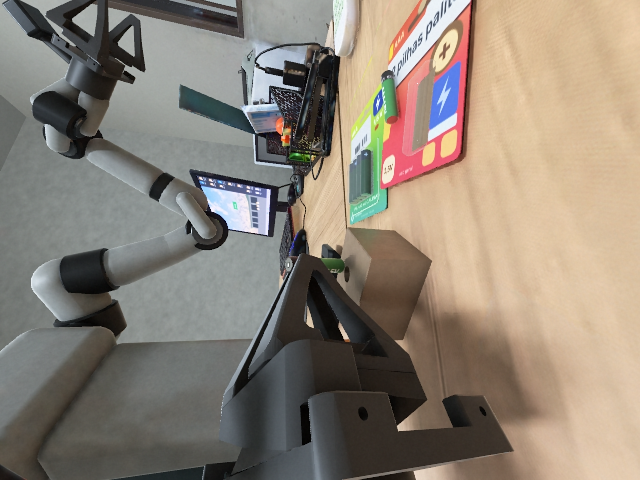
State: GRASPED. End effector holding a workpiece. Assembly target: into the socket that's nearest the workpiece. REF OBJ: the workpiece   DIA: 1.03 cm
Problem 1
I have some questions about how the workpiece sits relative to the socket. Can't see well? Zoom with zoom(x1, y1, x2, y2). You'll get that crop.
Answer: zoom(280, 220, 380, 320)
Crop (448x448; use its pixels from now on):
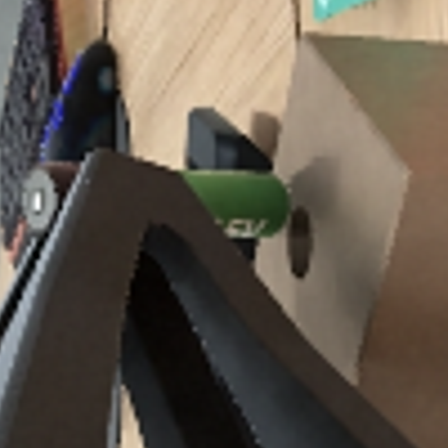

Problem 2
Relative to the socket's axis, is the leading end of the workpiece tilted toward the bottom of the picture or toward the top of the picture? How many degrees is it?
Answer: 0.8° up

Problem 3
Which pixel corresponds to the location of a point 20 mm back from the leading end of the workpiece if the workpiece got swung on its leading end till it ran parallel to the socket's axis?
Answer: (148, 201)

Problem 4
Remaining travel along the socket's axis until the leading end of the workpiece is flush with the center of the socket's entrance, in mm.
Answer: 4.7 mm

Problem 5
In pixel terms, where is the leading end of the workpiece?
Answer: (269, 205)

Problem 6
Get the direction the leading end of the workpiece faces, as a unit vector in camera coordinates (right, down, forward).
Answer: [0.78, 0.09, 0.62]

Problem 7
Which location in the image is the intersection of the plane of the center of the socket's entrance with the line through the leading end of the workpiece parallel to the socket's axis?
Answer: (296, 206)

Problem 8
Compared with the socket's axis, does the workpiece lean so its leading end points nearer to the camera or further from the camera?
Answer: Further

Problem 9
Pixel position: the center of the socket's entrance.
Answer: (299, 243)

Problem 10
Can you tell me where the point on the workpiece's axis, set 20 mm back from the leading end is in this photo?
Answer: (172, 203)

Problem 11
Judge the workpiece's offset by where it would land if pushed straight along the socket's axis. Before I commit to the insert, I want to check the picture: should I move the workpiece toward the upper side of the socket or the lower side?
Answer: Move it toward the lower side in the picture.

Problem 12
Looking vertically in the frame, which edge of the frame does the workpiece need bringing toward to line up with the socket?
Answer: The bottom edge

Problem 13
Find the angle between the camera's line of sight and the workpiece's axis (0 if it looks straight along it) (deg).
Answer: 46.2
